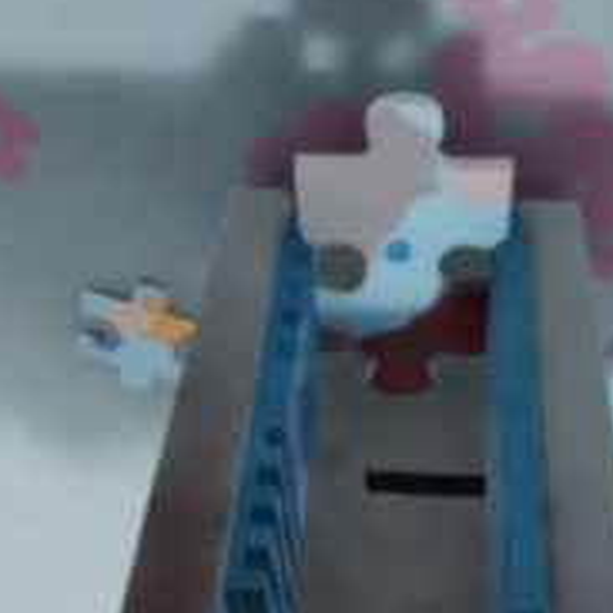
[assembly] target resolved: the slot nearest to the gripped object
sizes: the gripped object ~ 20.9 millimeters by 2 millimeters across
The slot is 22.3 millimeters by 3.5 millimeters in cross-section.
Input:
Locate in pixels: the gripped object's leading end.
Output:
x=401, y=391
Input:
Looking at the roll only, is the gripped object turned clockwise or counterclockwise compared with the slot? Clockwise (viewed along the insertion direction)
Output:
counterclockwise
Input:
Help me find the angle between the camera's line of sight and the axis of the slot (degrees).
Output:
33
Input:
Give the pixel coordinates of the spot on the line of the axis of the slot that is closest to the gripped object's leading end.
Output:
x=453, y=382
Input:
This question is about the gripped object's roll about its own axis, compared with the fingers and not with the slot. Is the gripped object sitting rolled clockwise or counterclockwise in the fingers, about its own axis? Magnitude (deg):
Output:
2° counterclockwise
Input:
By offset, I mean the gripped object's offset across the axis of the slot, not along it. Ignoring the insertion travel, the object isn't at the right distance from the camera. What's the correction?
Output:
Move it farther from the camera.
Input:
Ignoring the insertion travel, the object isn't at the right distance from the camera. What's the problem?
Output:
It's too close to the camera.
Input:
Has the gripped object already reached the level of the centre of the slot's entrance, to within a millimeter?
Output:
no
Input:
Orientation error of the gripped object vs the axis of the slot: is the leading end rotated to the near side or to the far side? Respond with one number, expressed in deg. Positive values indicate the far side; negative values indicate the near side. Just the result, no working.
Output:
-1
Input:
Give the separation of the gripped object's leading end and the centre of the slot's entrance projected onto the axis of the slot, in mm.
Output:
22
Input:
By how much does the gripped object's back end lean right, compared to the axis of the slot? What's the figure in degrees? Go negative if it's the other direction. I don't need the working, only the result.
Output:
1
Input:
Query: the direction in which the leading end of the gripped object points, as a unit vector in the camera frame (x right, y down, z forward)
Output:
[-0.05, 0.83, 0.56]
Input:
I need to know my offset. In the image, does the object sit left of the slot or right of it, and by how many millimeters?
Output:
Left of it, 6 mm
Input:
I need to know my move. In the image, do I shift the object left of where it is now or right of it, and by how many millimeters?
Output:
Right of it, 6 mm
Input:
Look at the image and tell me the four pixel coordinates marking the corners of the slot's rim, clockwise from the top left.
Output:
x=365, y=470, x=532, y=477, x=532, y=498, x=363, y=491
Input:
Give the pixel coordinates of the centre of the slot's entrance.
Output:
x=448, y=485
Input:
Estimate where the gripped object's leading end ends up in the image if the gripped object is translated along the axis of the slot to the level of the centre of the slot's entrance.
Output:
x=402, y=494
